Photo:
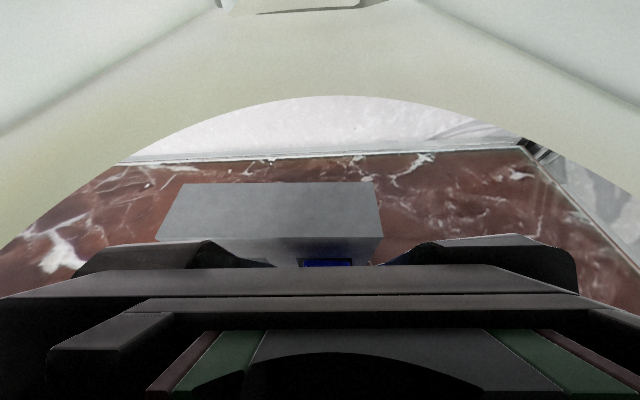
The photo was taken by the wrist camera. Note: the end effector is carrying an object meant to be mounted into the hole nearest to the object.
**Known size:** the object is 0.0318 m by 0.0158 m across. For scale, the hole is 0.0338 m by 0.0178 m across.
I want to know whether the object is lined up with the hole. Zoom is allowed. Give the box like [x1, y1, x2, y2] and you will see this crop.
[250, 200, 370, 320]
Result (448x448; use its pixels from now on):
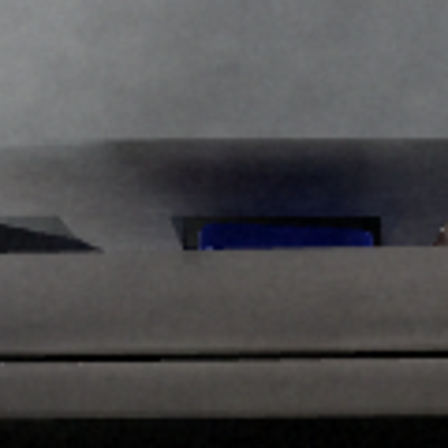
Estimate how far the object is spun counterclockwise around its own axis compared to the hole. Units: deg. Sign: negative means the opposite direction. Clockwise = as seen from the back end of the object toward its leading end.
-9
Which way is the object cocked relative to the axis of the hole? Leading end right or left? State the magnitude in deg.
0 degrees
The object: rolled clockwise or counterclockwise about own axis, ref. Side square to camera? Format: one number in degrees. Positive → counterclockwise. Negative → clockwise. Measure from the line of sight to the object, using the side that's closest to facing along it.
-10
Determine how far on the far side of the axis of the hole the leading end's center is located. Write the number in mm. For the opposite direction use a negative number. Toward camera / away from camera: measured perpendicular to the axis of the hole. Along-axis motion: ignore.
-1.6
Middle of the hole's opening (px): x=283, y=233
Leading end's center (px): x=284, y=234
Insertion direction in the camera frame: [0.01, -0.82, 0.57]
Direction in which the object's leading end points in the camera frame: [0.00, -0.82, 0.57]
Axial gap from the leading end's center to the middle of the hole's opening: 0.6 mm
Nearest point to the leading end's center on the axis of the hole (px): x=283, y=237
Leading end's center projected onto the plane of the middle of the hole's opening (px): x=284, y=230
